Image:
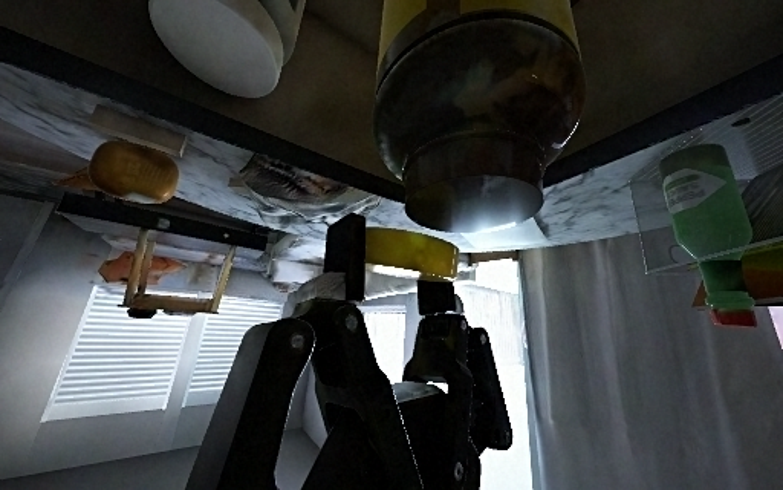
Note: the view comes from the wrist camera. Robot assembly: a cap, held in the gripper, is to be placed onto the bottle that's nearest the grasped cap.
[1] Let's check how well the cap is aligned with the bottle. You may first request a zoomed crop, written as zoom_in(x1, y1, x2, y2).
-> zoom_in(250, 20, 600, 370)
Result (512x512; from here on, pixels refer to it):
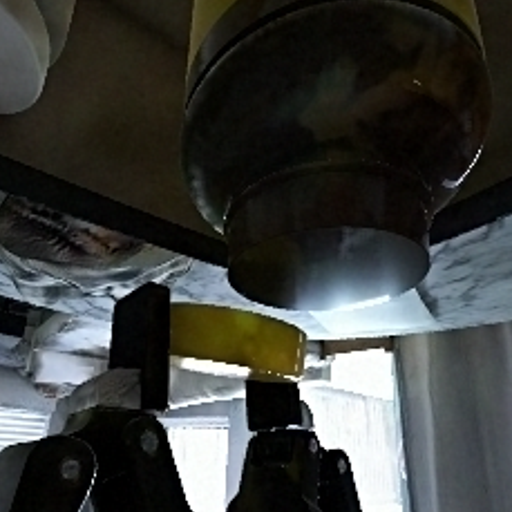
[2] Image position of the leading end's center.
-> x=223, y=326
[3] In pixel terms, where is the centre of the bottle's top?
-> x=321, y=280
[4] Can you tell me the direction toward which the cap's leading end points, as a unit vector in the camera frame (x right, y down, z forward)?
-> [0.17, -0.97, 0.19]
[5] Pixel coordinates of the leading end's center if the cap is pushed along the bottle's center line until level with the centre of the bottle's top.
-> x=223, y=314
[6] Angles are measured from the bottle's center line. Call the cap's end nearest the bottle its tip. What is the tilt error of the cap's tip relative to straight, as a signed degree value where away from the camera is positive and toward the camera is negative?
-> -5°
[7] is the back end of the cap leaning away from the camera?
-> yes
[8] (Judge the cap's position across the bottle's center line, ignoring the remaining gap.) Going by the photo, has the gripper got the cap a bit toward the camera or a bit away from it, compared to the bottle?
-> A bit away from the camera, 28.6 mm.
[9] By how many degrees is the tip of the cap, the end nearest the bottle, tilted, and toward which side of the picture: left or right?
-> 7° to the right
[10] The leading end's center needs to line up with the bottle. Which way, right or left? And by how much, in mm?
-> Right, 28.8 mm
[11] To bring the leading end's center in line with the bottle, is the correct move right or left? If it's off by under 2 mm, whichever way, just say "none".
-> Right
